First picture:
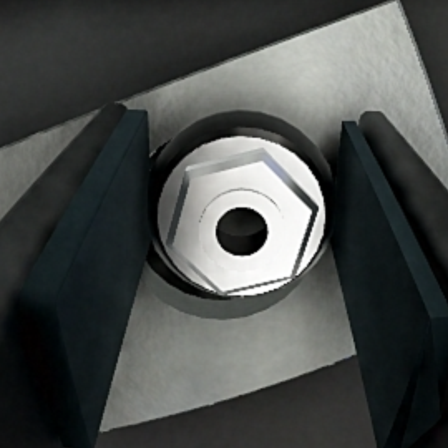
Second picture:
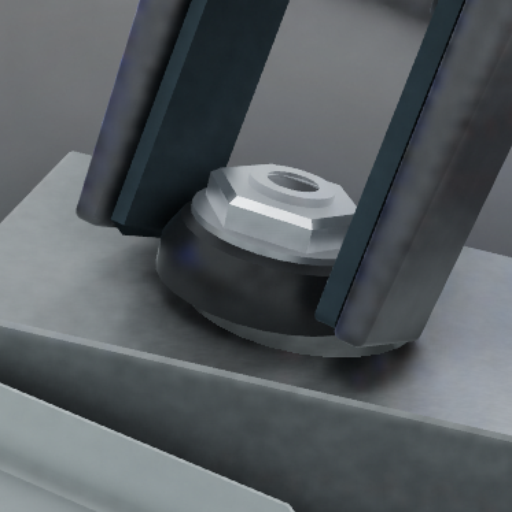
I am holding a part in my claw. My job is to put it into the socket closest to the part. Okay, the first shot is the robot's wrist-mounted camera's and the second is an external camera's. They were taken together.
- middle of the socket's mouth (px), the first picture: (220, 227)
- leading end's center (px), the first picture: (240, 202)
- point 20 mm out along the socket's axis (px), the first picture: (218, 265)
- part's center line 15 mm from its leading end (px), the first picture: (241, 231)
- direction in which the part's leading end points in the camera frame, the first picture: [0.00, -0.07, 1.00]
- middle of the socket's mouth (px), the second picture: (302, 295)
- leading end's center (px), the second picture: (267, 284)
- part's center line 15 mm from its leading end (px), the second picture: (293, 181)
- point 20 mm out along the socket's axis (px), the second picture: (331, 162)
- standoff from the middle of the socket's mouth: 2.0 mm
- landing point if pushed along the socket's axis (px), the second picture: (264, 297)
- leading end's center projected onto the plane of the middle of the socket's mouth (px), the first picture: (240, 199)

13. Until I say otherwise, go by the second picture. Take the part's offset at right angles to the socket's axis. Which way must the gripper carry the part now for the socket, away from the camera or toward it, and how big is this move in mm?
Away from the camera, 2.9 mm.

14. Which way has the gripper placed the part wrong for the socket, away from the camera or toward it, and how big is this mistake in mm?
Toward the camera, 2.9 mm.

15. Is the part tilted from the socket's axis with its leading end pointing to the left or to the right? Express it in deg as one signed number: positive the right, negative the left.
-2.4

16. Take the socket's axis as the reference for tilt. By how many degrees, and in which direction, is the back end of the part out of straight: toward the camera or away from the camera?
3.2°, away from the camera

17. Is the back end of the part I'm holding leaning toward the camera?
No.

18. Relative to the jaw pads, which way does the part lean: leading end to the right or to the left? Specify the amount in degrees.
right, 0.7°

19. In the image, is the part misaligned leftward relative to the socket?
Yes

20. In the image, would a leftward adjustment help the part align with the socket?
No
